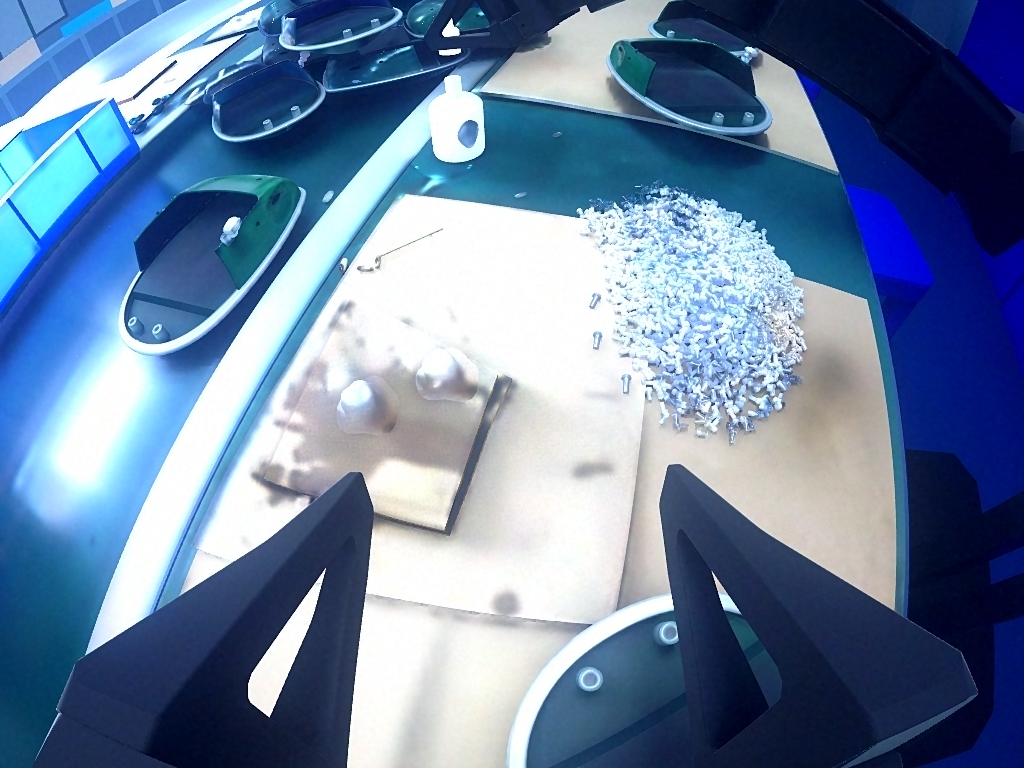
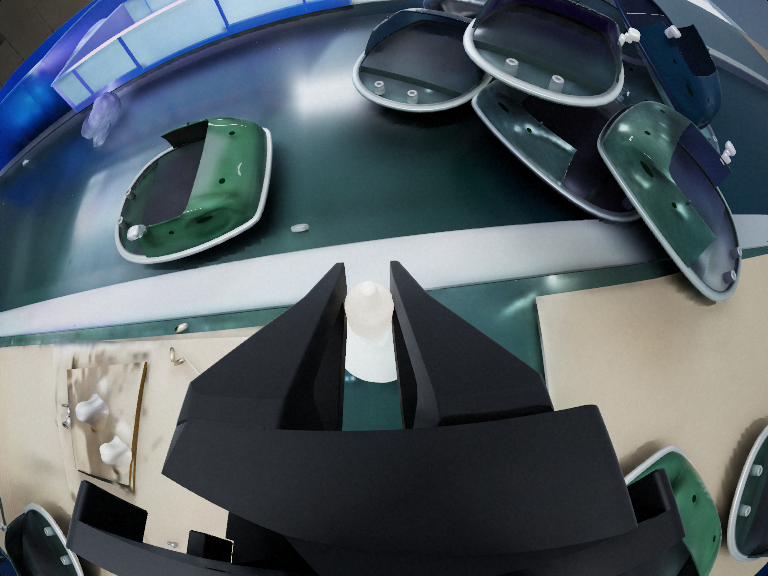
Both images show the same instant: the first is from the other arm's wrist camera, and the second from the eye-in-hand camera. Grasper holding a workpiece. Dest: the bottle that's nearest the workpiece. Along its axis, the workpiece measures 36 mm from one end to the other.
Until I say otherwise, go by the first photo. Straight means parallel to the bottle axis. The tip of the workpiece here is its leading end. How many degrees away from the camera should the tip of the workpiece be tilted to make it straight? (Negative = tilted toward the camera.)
5°
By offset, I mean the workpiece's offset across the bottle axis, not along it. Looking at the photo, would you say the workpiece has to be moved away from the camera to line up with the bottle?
No
